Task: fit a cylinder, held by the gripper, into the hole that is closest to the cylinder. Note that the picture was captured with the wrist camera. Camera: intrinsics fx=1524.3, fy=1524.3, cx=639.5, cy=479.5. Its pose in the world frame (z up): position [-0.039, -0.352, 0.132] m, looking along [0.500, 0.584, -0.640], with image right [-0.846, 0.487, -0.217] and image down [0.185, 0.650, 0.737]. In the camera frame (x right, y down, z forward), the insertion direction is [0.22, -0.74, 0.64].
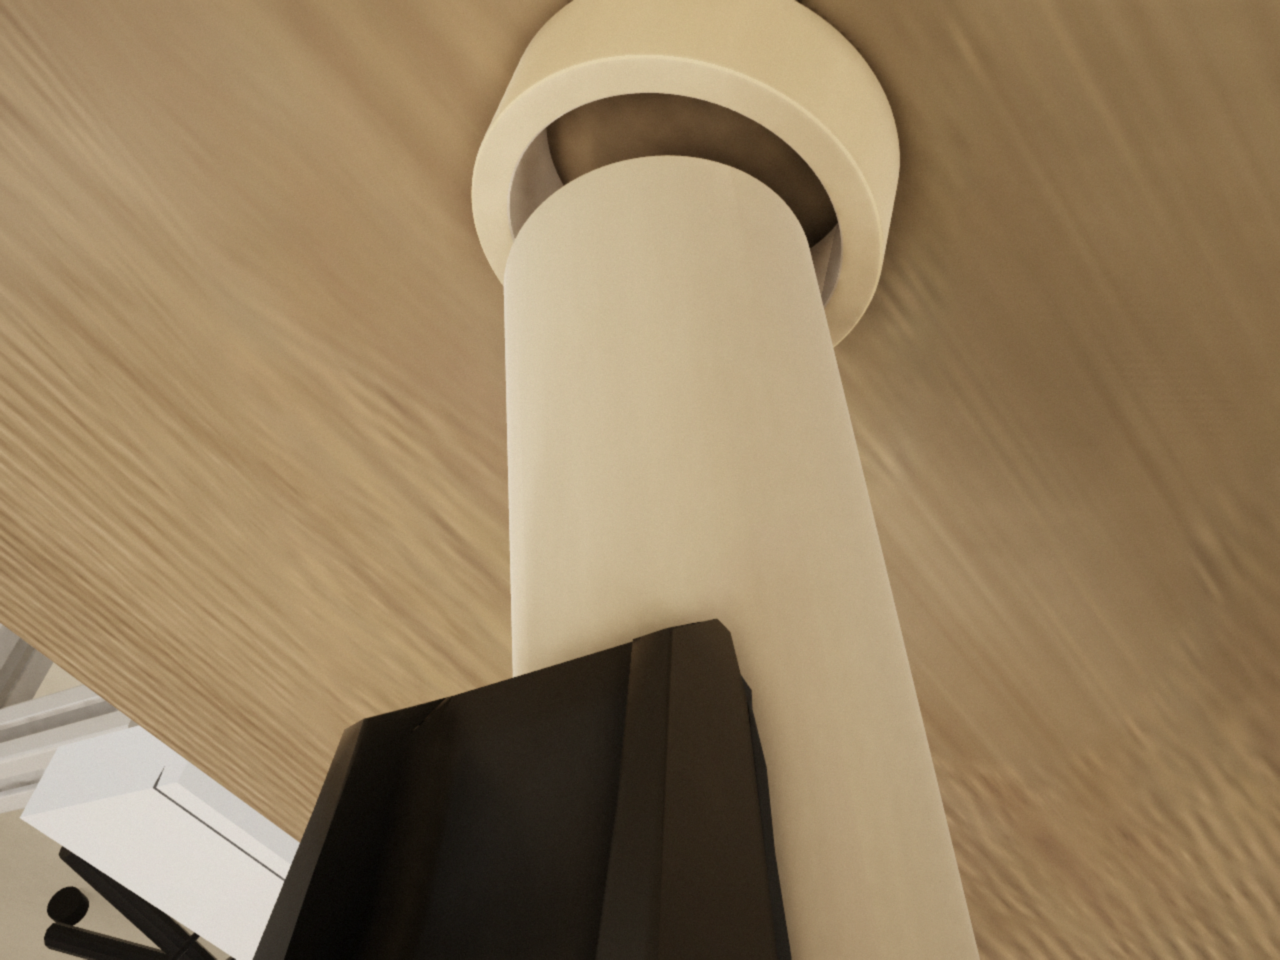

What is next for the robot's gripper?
Swing the cylinder's back end 16 degrees left and 6 degrees to the far side, pivoting on its leading end. Then slide it straight in.
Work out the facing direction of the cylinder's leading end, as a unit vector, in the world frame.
[0.27, -0.11, -0.96]
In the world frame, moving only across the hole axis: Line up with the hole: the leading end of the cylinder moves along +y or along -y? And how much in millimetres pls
0.0 mm
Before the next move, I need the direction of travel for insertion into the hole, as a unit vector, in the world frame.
[0.00, 0.00, -1.00]
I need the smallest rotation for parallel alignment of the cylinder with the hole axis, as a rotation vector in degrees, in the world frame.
[6, 16, 0]
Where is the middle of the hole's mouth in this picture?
[671, 239]
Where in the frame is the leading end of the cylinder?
[658, 283]
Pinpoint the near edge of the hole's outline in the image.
[714, 105]
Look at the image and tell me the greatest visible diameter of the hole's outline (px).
337 px
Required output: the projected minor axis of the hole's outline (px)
256 px
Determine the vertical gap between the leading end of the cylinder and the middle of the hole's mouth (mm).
6.5 mm
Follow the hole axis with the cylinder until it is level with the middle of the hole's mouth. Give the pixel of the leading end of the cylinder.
[672, 239]
